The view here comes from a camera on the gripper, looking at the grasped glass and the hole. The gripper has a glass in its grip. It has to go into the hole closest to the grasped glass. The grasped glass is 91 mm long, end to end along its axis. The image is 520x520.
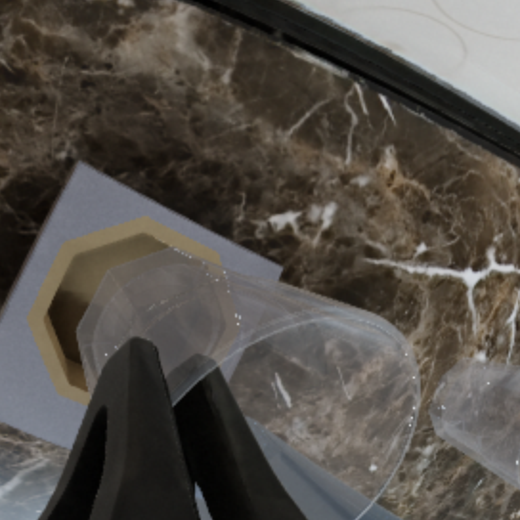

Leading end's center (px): (162, 329)
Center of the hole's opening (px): (138, 324)
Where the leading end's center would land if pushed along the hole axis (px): (158, 324)

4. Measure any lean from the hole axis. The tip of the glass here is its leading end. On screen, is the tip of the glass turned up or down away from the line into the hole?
up

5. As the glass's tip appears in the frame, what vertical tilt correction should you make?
Tip tilted down

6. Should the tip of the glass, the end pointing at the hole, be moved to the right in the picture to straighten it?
Yes

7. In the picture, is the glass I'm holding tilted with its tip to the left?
Yes
